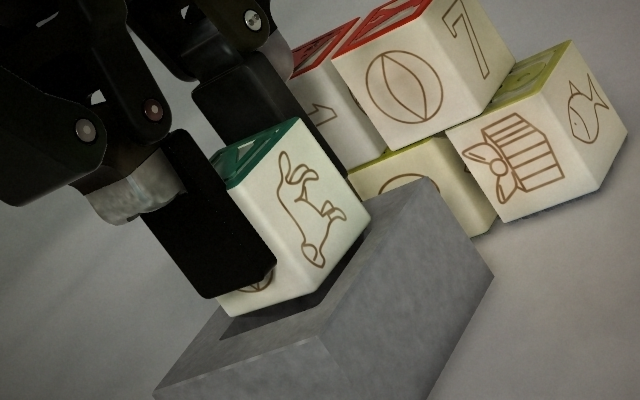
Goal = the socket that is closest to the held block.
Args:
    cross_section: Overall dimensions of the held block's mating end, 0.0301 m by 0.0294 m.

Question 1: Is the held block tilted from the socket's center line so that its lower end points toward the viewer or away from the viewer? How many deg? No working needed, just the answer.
0.1 deg away

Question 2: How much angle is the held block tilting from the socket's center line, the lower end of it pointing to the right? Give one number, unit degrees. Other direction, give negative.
+0.3

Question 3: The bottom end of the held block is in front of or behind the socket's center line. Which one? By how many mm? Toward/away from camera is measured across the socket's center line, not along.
6 mm behind

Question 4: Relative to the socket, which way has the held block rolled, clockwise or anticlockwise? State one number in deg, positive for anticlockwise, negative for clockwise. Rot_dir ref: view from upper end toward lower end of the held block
-5.4

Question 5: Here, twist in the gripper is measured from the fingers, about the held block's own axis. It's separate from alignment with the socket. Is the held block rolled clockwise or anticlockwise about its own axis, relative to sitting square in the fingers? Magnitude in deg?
0.1 deg clockwise
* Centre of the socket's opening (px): [295, 284]
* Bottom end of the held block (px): [302, 269]
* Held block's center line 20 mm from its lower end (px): [254, 202]
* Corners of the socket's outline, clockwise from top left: [275, 265], [373, 226], [319, 305], [217, 342]
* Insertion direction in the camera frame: [0.55, 0.79, 0.26]
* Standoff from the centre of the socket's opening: 0 mm
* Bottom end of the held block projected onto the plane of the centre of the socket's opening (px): [302, 270]
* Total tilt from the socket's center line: 0.3 deg
